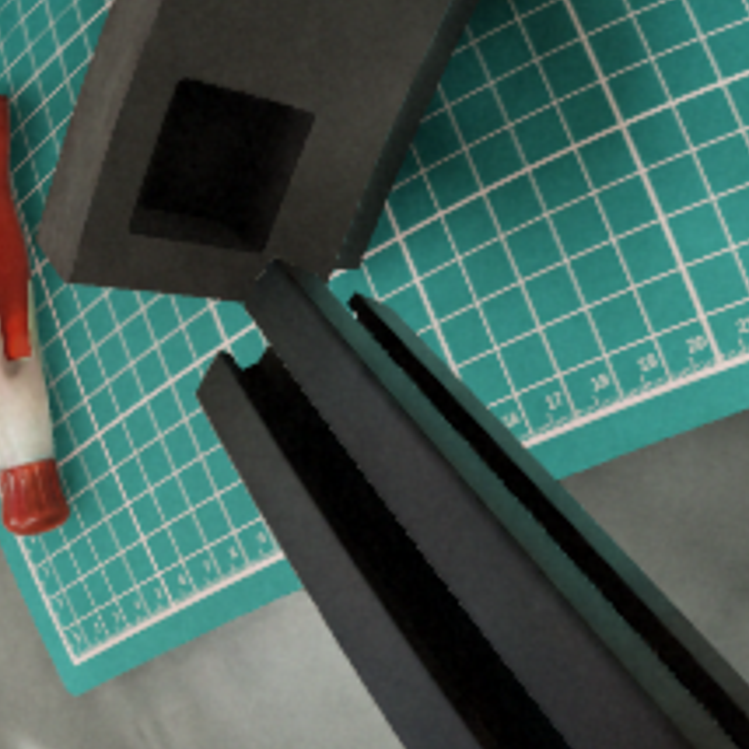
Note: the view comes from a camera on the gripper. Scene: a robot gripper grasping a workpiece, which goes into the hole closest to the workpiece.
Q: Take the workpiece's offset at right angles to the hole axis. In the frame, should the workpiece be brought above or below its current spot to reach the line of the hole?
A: Above

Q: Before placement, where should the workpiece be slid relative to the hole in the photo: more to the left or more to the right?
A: It should be slid more to the right.

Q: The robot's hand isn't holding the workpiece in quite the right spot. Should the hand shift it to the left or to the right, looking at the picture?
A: It should shift it to the right.

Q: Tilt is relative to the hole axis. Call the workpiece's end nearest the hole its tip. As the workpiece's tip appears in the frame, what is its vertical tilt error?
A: Tip tilted up

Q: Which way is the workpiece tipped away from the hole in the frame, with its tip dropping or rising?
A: rising

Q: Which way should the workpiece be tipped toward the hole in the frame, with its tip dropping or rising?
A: dropping

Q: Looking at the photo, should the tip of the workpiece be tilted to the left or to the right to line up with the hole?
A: To the left.

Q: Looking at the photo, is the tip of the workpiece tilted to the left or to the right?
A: To the right.

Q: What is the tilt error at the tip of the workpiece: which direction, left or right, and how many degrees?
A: Right, 6.2°

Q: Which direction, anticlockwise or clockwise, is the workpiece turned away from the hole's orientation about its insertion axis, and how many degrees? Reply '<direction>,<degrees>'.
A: clockwise,10.2

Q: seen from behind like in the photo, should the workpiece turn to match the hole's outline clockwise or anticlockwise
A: anticlockwise

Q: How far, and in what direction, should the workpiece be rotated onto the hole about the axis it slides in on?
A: 10.2 degrees counterclockwise
